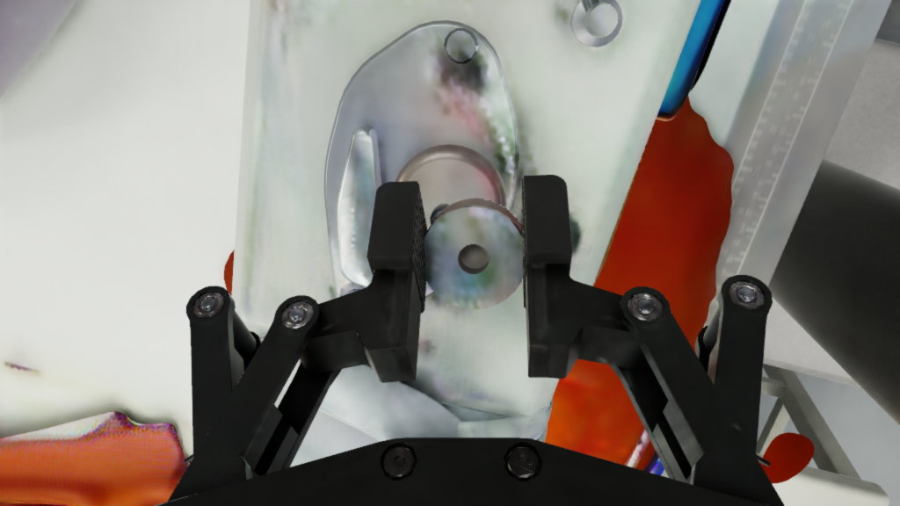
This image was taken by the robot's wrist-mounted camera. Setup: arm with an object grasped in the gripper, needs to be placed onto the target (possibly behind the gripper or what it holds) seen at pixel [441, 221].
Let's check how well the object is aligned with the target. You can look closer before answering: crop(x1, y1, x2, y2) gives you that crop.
crop(390, 170, 550, 330)
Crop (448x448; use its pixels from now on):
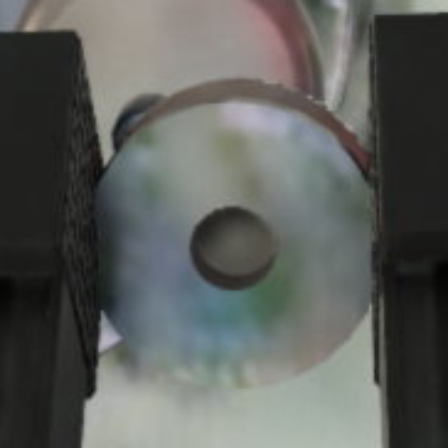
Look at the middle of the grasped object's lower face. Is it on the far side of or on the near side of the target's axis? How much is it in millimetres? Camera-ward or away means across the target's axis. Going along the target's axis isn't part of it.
far side, 1.5 mm
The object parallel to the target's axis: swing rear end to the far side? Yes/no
yes
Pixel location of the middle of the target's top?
[144, 141]
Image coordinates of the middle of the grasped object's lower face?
[239, 218]
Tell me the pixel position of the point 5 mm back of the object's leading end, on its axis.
[236, 236]
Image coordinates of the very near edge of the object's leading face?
[273, 81]
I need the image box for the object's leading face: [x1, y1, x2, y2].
[101, 77, 382, 351]
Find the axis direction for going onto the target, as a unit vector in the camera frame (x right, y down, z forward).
[0.09, -0.34, 0.94]
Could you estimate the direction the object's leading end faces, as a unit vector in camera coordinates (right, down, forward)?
[0.09, -0.28, 0.96]
